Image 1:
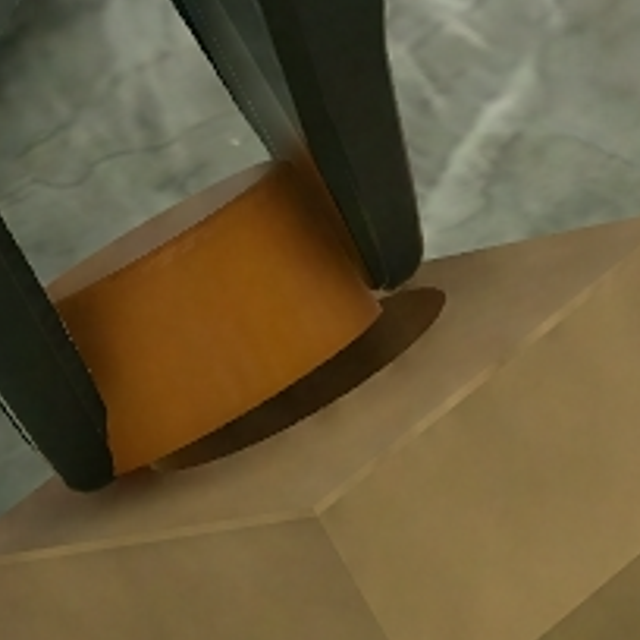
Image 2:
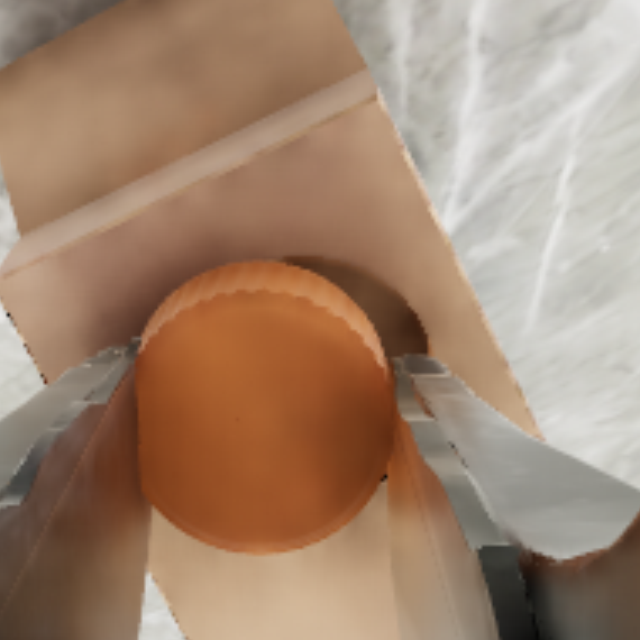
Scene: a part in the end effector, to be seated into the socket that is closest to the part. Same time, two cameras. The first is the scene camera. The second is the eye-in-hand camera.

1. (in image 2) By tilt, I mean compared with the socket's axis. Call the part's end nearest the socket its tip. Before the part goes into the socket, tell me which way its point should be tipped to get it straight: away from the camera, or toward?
Toward

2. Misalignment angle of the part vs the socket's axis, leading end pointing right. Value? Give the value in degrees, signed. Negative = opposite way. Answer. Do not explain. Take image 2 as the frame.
0

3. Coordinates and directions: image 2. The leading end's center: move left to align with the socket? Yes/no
No

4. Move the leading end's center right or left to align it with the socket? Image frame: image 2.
Right
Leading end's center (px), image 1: [239, 391]
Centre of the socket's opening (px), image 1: [296, 378]
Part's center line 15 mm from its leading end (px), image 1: [150, 240]
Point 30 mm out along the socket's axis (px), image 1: [123, 77]
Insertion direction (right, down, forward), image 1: [0.49, 0.84, 0.25]
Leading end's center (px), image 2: [258, 387]
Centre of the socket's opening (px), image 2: [302, 383]
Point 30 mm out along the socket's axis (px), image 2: [306, 497]
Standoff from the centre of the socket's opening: 1.6 mm
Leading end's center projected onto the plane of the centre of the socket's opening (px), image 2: [258, 382]
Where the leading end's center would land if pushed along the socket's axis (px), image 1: [248, 407]

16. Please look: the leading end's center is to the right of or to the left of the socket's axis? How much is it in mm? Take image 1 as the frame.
Left, 4.8 mm

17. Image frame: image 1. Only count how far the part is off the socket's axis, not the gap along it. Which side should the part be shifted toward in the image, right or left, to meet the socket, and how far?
Right, 4.8 mm
